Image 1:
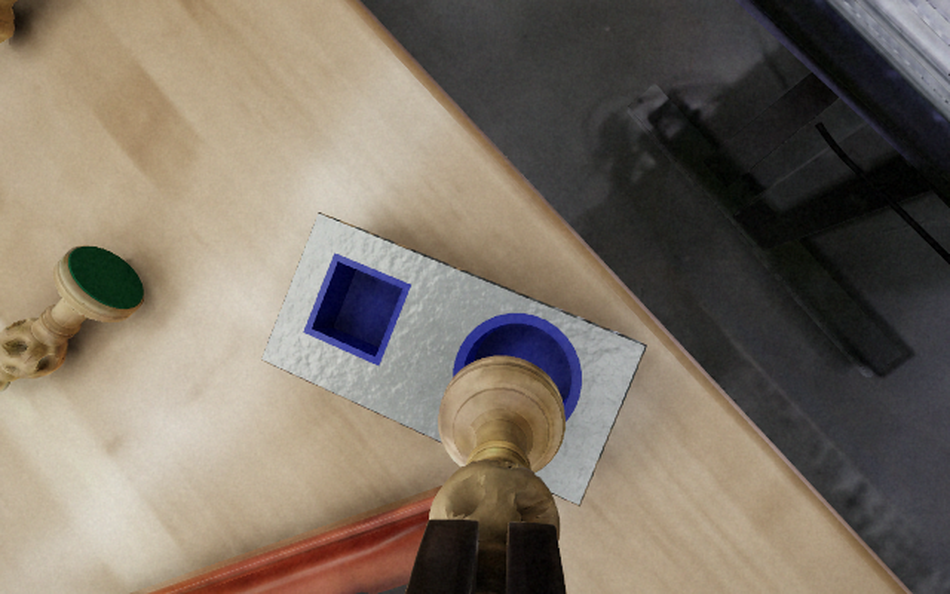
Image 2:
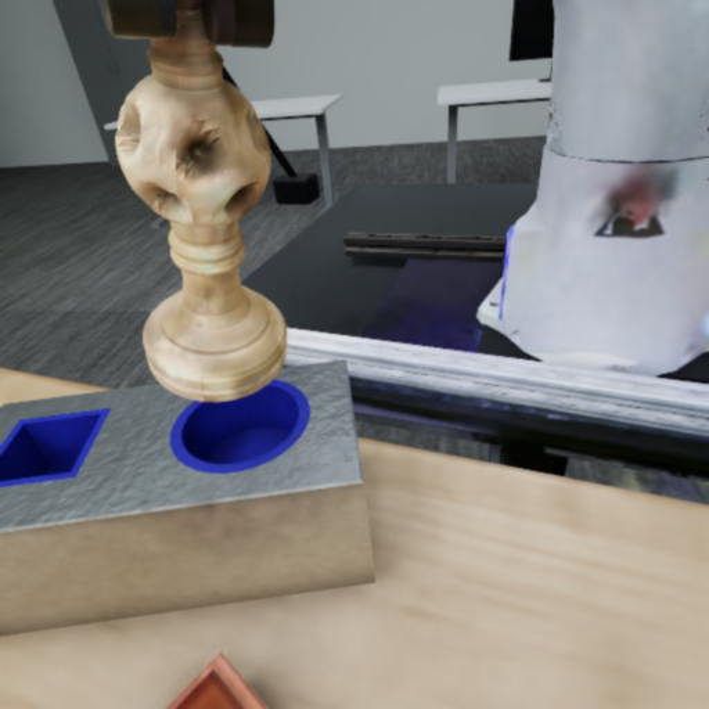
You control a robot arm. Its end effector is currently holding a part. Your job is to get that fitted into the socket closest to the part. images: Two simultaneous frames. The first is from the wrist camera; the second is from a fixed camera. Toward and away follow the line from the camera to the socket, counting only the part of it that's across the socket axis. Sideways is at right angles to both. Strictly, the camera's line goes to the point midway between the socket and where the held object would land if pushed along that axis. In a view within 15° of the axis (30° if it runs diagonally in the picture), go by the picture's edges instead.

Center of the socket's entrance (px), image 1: [516, 377]
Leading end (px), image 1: [502, 411]
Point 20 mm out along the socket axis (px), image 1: [507, 386]
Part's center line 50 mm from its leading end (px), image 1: [494, 555]
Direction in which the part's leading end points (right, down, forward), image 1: [0.06, -0.27, 0.96]
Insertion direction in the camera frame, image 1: [0.17, 0.03, 0.98]
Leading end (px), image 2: [219, 351]
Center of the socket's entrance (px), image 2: [241, 420]
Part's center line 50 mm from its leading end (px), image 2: [194, 102]
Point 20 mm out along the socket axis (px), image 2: [221, 354]
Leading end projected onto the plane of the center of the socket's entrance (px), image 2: [244, 434]
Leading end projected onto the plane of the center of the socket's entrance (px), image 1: [513, 397]

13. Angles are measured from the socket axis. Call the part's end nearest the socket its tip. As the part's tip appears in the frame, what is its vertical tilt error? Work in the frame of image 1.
Tip tilted up

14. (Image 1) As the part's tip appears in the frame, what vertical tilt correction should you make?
Tip tilted down

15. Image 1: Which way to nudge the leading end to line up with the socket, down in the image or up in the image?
Up

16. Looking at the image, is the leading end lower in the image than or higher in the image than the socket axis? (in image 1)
Lower

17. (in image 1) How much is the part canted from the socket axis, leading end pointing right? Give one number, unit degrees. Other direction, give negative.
-5.7

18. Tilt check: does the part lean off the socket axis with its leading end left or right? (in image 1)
Left
